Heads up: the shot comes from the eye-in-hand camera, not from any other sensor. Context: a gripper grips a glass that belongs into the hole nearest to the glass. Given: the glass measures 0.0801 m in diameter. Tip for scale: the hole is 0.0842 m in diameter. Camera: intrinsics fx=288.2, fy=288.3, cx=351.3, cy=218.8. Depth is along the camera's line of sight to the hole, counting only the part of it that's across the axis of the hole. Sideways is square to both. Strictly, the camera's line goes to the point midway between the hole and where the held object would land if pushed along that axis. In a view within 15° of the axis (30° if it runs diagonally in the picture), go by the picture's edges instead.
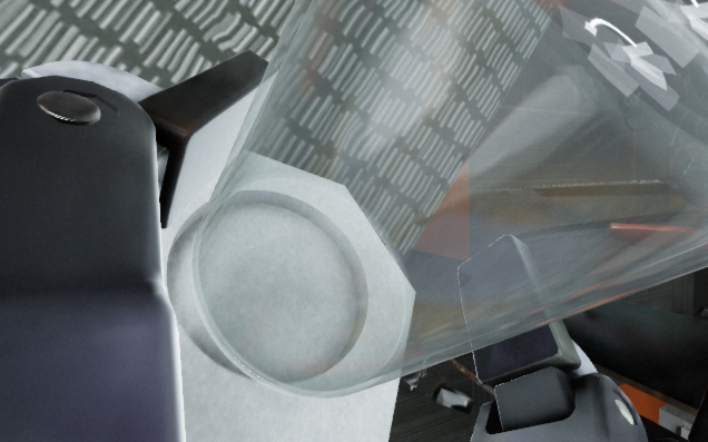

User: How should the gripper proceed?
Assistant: Shift the glass 8.7 mm to the left and 6.2 mm further from the camera. Then push it straight in.
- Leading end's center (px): (317, 267)
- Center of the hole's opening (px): (285, 269)
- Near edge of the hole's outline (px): (202, 352)
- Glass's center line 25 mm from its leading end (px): (356, 230)
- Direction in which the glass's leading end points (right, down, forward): [-0.54, 0.55, 0.64]
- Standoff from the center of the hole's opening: 22.2 mm
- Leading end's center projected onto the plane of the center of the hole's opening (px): (292, 292)
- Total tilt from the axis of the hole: 1.3 deg
